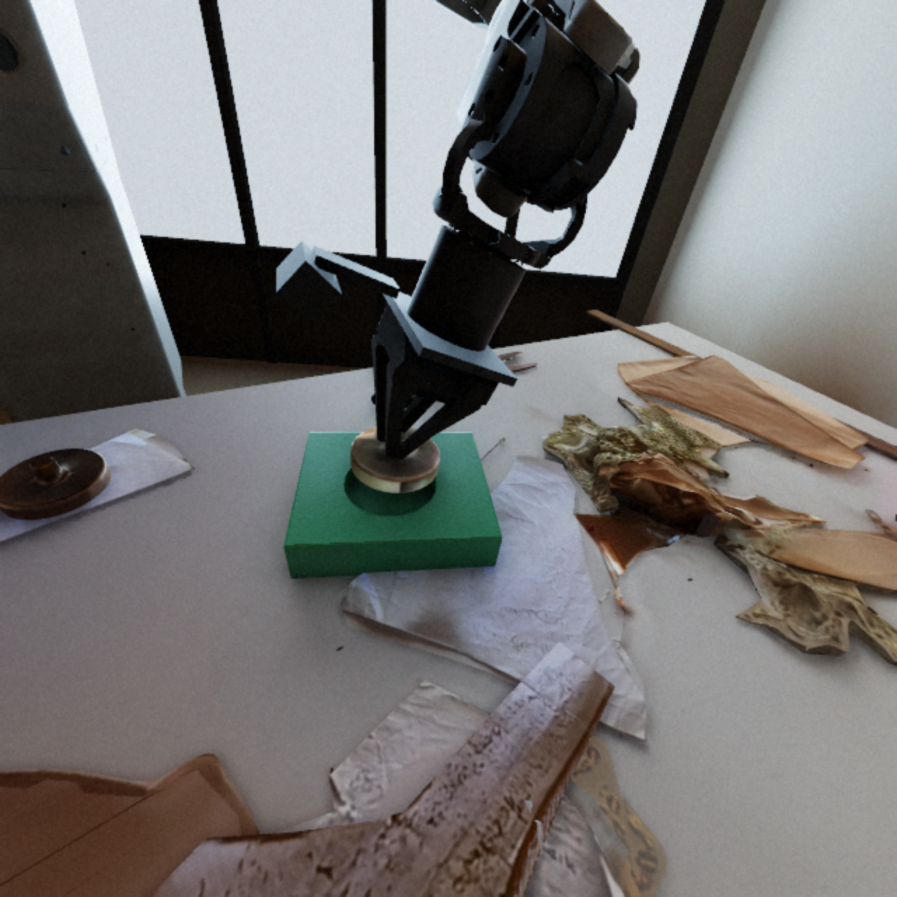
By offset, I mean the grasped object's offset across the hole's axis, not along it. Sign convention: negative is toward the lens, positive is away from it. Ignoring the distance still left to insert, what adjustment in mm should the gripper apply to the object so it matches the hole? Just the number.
-15.5

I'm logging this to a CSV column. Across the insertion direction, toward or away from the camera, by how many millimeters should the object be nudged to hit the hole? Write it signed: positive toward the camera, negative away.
15.5

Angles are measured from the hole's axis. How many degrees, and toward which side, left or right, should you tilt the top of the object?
4 degrees, left

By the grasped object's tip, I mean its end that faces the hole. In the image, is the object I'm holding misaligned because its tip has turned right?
No

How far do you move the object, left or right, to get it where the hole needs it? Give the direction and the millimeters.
3.0 mm left

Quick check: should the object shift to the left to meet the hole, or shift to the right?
It should shift to the left.
